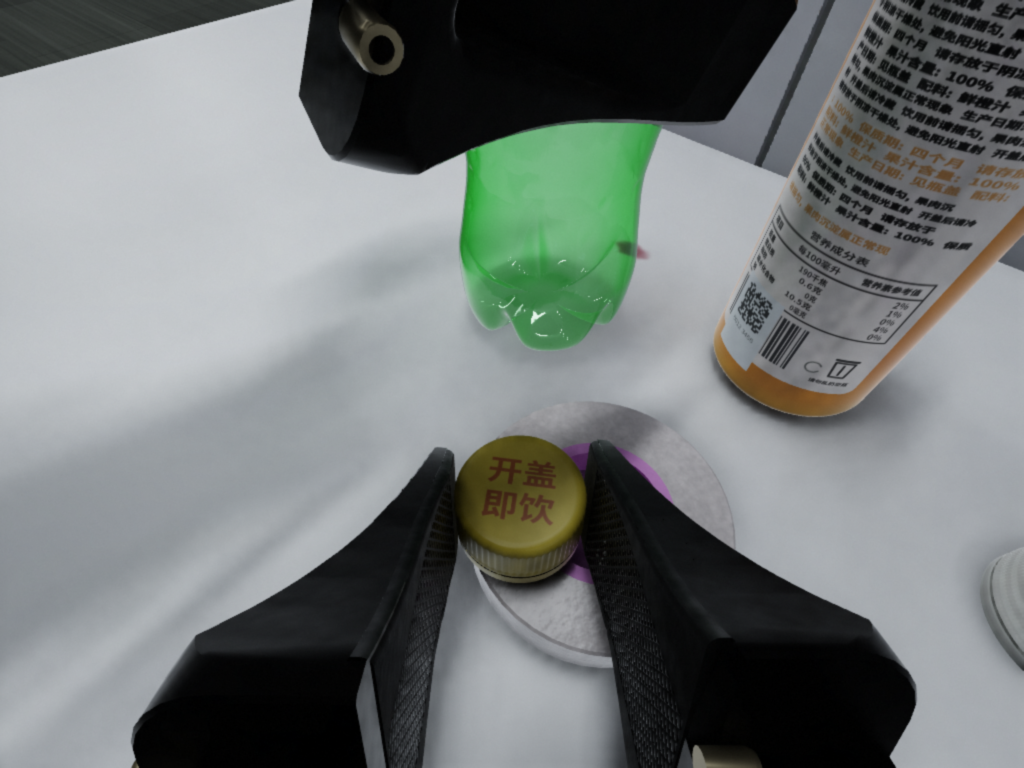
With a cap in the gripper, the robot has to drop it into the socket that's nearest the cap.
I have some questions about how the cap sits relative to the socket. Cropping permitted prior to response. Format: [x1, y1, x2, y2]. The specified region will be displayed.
[280, 318, 730, 768]
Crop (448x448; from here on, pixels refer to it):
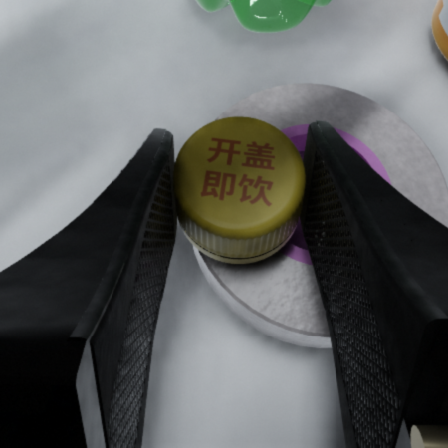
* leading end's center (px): (238, 201)
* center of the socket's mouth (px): (318, 189)
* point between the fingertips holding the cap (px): (238, 157)
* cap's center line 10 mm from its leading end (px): (238, 183)
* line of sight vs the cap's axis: 23°
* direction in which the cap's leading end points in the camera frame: [-0.01, 0.62, 0.78]
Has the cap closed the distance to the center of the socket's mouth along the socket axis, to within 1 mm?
no
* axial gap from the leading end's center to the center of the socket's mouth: 0.0037 m
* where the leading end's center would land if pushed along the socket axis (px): (237, 206)
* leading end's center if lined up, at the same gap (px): (320, 183)
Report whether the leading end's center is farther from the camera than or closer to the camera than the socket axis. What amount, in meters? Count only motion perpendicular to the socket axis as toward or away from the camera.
0.0103 m closer
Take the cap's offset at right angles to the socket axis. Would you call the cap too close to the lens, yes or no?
Yes
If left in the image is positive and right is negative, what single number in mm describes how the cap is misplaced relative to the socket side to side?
+19.0 mm
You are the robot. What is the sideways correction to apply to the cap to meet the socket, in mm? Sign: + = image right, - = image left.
+19.0 mm
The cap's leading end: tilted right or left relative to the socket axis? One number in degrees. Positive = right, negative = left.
1
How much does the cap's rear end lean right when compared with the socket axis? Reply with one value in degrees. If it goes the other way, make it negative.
-1
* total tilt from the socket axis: 1°
